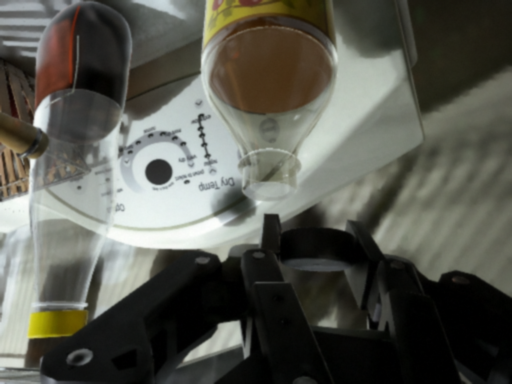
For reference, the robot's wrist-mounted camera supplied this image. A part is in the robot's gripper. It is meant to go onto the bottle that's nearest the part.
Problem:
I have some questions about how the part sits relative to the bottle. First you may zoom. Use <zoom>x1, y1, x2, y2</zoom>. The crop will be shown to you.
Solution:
<zoom>190, 30, 450, 290</zoom>
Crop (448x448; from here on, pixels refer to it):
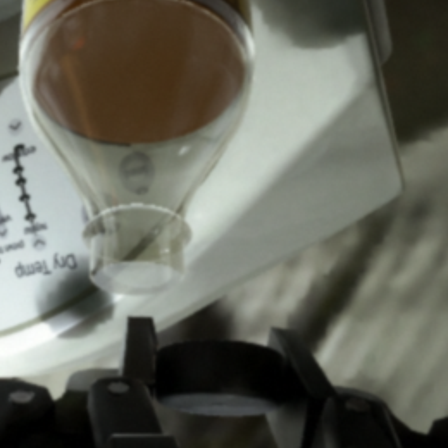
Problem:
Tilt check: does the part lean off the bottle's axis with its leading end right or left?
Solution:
Right
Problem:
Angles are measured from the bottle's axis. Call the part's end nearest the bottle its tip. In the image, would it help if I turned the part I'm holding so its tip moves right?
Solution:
No
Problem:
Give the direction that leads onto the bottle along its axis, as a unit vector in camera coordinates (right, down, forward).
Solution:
[0.01, -0.92, 0.39]
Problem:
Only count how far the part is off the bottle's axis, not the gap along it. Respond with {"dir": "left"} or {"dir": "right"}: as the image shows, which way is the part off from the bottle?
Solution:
{"dir": "right"}
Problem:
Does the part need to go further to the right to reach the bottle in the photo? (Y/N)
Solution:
N
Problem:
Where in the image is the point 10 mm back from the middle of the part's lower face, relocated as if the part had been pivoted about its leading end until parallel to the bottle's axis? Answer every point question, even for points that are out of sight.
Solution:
(221, 398)
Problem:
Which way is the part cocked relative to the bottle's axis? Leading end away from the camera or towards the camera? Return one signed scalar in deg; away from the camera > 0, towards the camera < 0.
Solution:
-1
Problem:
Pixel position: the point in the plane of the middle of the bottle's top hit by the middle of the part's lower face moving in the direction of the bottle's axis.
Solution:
(213, 273)
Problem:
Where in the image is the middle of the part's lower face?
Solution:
(218, 356)
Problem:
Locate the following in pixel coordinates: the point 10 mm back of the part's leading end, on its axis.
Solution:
(218, 398)
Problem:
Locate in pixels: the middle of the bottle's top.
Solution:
(137, 279)
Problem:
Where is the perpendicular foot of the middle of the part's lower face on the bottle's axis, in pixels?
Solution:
(137, 360)
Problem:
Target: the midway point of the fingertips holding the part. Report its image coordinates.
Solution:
(207, 353)
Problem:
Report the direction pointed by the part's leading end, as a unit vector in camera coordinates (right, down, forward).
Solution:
[0.08, -0.93, 0.36]
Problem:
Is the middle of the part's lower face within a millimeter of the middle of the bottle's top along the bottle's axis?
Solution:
No
